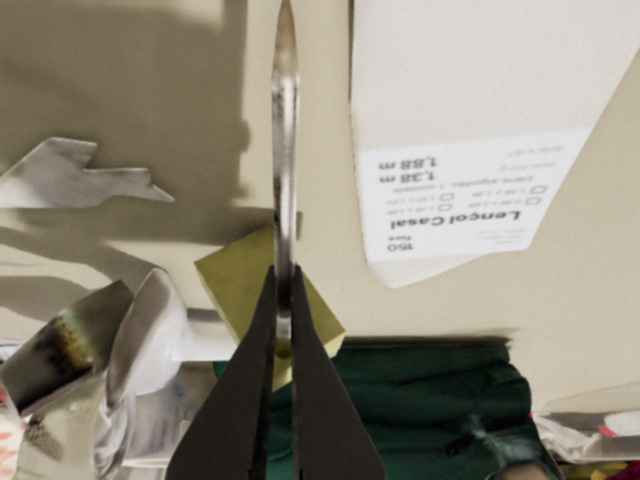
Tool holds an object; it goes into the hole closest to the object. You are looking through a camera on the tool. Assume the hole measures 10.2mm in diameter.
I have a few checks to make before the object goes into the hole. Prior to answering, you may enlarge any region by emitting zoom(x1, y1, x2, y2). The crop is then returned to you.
zoom(220, 290, 320, 390)
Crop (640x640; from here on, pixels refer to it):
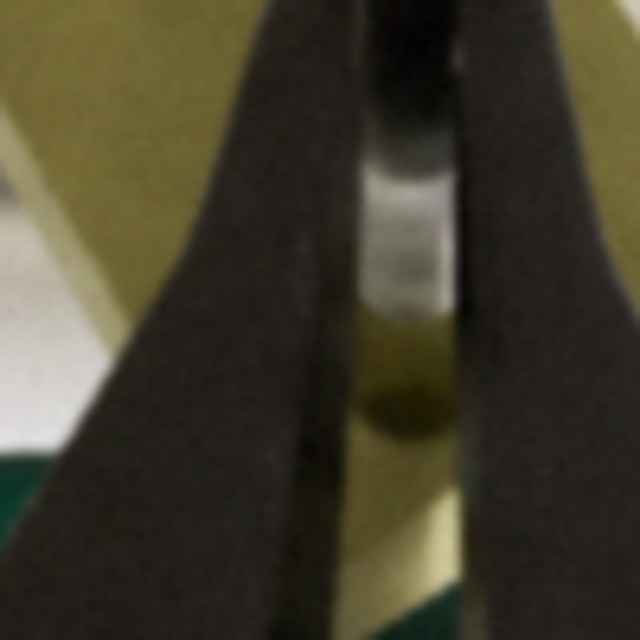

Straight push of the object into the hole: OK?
Not yet. Tilt the object's back end 17 deg closer to the camera, pivoting on its leading end. Then slide it straight in.

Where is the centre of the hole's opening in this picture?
[413, 369]

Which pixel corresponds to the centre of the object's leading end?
[411, 276]

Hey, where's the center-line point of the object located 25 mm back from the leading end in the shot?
[412, 25]

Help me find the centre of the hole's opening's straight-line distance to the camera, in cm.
20.3 cm

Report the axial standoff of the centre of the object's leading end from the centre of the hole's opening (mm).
21.9 mm

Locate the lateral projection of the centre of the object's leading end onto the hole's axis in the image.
[417, 267]

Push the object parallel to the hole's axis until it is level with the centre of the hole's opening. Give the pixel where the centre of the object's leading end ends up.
[407, 378]

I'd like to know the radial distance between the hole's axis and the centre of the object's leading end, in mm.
0.7 mm
